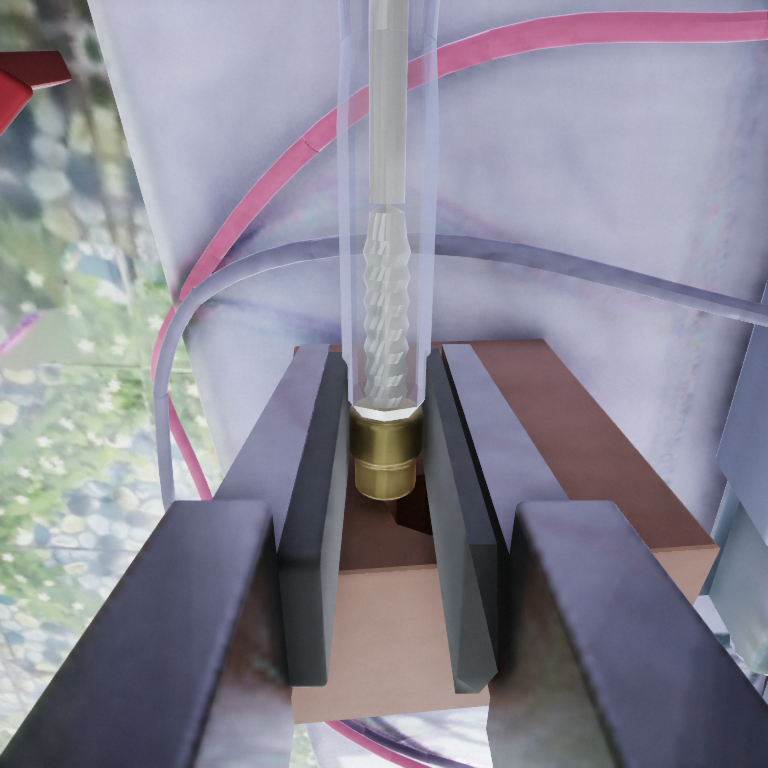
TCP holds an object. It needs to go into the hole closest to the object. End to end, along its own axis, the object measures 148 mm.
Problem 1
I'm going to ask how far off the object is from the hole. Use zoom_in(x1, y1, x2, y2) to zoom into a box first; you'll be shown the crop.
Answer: zoom_in(200, 250, 590, 640)
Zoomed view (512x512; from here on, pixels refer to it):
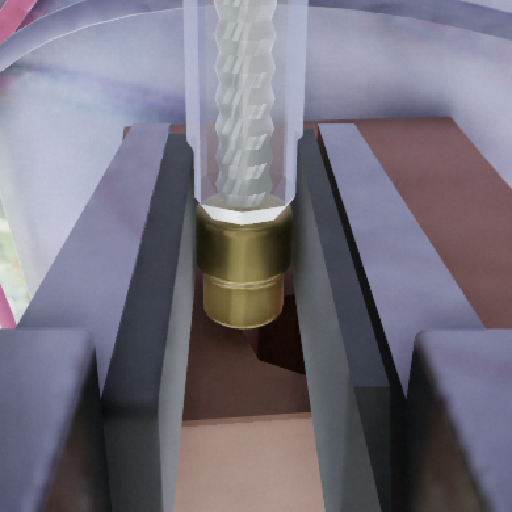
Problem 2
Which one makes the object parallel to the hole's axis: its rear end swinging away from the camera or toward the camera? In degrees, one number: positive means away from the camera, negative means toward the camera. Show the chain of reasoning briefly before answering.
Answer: If it were straight, the object would be seen about 49° from end-on
It's seen about 57° from end-on
Its rear end leans 57 - 49 = 8° away from the camera, so its leading end points toward the camera
=> -8
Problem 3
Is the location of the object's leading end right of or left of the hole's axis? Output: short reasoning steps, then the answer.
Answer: Leading end at (243, 312), hole at (300, 330)
Gap along the axis ≈ 2.3 mm
Pushed straight in, it lands at (242, 327)
Its miss has a component of 57.3 px left
Scale that way ≈ 8.49 px/mm
Offset = 57.3 / 8.49 = 6.7 mm
=> Left
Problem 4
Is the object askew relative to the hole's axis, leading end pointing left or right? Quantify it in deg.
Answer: Right, 1 degree
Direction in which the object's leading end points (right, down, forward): [0.00, 0.93, 0.36]
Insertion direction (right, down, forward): [-0.01, 0.86, 0.50]
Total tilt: 9 degrees
